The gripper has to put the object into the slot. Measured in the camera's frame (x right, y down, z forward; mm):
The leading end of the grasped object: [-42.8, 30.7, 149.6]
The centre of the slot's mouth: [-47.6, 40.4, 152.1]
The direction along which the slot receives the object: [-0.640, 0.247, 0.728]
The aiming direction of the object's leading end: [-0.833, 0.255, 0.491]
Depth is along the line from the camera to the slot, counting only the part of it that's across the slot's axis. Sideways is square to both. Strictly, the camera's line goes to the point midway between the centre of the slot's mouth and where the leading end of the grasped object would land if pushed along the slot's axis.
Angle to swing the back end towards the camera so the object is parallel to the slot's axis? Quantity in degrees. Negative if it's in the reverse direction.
18
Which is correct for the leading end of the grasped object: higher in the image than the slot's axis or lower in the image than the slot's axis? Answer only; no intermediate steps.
higher
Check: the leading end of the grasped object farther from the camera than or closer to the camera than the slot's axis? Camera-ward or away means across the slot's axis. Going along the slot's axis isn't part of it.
farther
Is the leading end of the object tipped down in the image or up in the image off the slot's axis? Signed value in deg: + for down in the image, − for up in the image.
1
